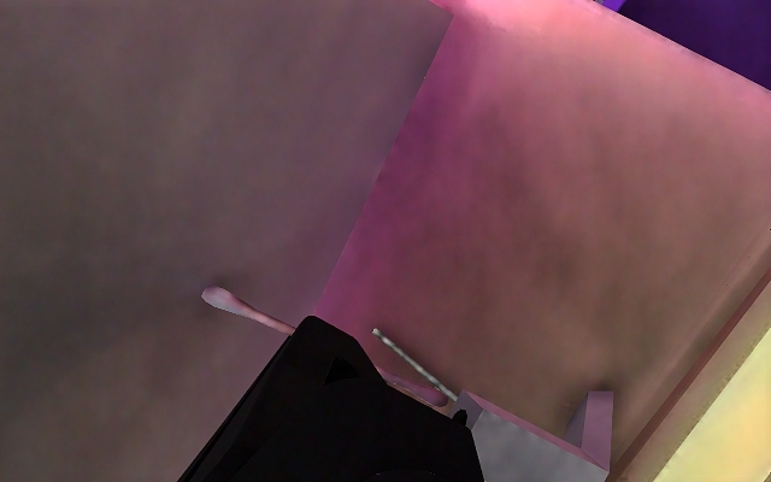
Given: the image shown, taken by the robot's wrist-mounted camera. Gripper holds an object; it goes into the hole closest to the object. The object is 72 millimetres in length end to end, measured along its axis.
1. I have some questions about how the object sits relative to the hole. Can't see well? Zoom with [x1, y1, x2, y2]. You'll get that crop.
[360, 350, 490, 480]
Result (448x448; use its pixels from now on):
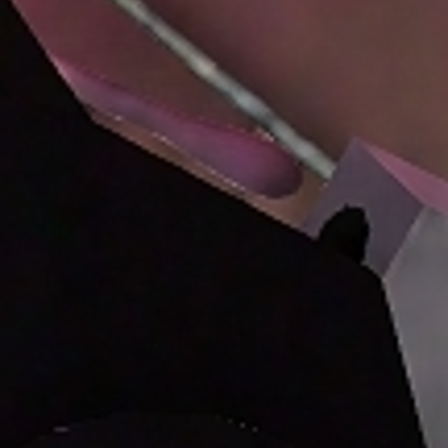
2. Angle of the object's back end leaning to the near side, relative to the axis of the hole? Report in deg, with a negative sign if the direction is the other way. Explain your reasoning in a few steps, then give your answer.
If it were straight, the object would be seen about 62° from end-on
It's seen about 51° from end-on
Its back end leans 62 - 51 = 11° to the near side, so its leading end points to the far side
Answer: 11
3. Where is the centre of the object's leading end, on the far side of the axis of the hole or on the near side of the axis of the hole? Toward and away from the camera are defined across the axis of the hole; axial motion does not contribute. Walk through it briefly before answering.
Leading end at (297, 183), hole at (336, 254)
Gap along the axis ≈ 0.4 mm
Pushed straight in, it lands at (302, 186)
Its miss has a component of 59.4 px to the far side
Scale that way ≈ 6.58 px/mm
Offset = 59.4 / 6.58 = 9.0 mm
Answer: far side
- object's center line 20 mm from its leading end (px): (98, 92)
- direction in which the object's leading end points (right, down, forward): [0.76, 0.44, 0.48]
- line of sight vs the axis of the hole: 61 degrees
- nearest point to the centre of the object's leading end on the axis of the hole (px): (331, 252)
